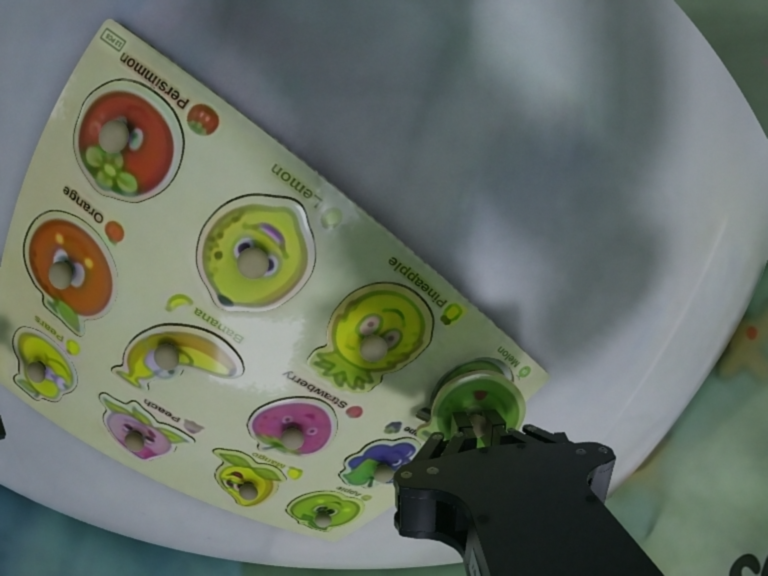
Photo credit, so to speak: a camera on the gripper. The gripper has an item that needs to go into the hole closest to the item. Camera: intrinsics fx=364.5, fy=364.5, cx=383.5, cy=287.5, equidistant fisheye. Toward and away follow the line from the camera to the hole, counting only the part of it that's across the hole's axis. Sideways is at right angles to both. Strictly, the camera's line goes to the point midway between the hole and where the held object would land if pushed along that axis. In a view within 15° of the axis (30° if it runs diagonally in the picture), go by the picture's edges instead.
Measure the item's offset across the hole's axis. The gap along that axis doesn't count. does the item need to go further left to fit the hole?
no
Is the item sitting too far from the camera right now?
No
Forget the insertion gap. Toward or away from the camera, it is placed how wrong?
Too much toward the camera
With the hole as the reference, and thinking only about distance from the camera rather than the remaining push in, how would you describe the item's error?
Closer to the camera than the target
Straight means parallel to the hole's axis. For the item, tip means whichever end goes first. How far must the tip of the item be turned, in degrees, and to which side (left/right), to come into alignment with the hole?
4 degrees, left
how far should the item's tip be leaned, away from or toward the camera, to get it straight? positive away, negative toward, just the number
-17°
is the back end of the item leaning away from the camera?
no
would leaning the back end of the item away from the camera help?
yes
